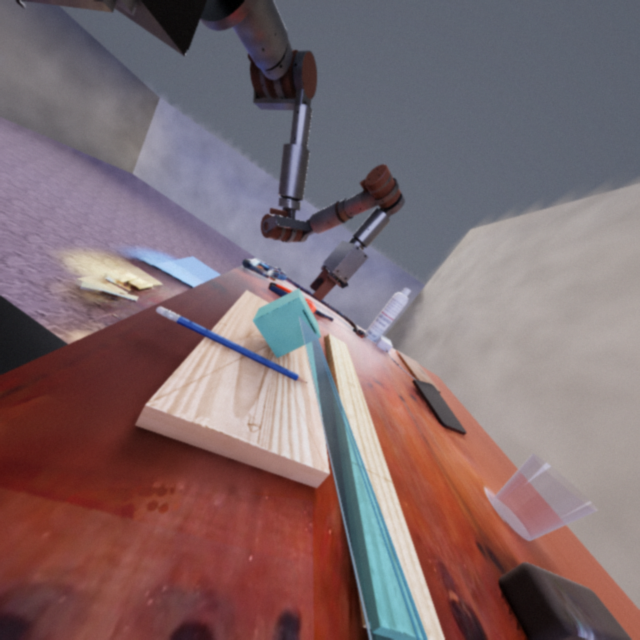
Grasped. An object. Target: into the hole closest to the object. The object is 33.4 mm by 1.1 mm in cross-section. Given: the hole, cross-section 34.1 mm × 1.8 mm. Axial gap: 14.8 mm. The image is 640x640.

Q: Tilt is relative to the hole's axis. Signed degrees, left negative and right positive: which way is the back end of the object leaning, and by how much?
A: +4°
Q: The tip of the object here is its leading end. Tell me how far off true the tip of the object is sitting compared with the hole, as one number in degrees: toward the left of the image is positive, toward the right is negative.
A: 4°
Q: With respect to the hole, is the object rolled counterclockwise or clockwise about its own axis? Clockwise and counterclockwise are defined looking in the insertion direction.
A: Counterclockwise
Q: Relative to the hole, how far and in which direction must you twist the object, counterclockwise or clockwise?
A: Twist it 12° clockwise.
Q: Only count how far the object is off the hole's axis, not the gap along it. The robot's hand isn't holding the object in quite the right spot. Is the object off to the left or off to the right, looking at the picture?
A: It's off to the left.
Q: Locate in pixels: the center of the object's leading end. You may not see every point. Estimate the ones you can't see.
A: (308, 326)
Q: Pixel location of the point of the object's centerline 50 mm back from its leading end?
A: (314, 346)
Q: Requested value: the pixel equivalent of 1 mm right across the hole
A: 0.8
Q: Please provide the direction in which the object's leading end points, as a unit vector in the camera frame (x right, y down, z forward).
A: [-0.16, -0.34, 0.93]
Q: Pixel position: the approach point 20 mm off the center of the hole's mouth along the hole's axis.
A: (310, 328)
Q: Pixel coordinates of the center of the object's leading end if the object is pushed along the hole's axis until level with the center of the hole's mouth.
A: (307, 321)
